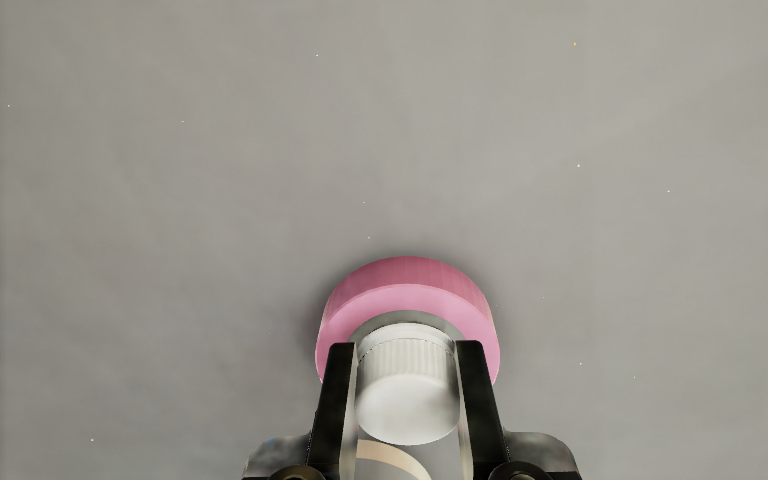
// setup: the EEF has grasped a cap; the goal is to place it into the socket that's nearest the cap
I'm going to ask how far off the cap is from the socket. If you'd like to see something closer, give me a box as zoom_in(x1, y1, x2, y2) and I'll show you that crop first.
zoom_in(230, 180, 510, 460)
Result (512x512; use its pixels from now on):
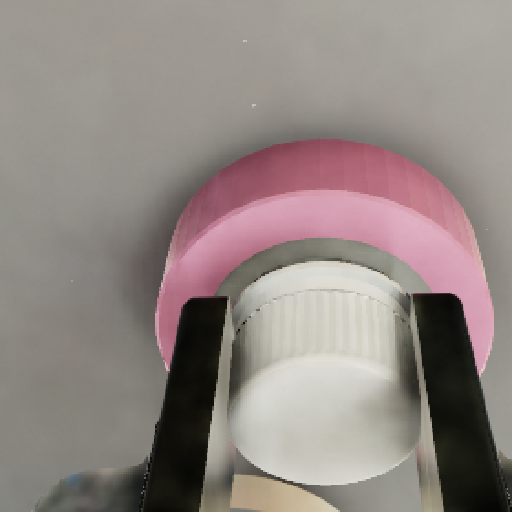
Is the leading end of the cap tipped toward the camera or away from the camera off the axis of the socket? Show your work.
If it were straight, the cap would be seen about 40° from end-on
It's seen about 48° from end-on
Its back end leans 48 - 40 = 8° away from the camera, so its leading end points toward the camera
=> toward
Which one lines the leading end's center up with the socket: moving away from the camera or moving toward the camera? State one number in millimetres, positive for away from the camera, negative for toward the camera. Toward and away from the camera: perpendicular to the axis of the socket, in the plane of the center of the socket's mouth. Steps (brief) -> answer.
Leading end at (323,330), socket at (323,335)
Gap along the axis ≈ 9.8 mm
Pushed straight in, it lands at (323,287)
Its miss has a component of 48.2 px toward the camera
Scale that way ≈ 5.25 px/mm
Offset = 48.2 / 5.25 = 9.2 mm
=> 9.2
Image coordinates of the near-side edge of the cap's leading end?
(323,258)
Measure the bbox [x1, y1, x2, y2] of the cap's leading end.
[225, 258, 422, 394]
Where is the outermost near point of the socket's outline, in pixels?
(323,257)
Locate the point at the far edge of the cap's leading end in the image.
(324,394)
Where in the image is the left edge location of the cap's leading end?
(225,331)
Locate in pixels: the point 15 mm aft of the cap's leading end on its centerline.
(325,419)
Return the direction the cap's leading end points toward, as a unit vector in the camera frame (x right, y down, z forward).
[0.02, -0.57, 0.82]
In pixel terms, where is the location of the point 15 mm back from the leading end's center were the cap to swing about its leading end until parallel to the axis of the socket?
(324,408)
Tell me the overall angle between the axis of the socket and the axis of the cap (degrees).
8 degrees
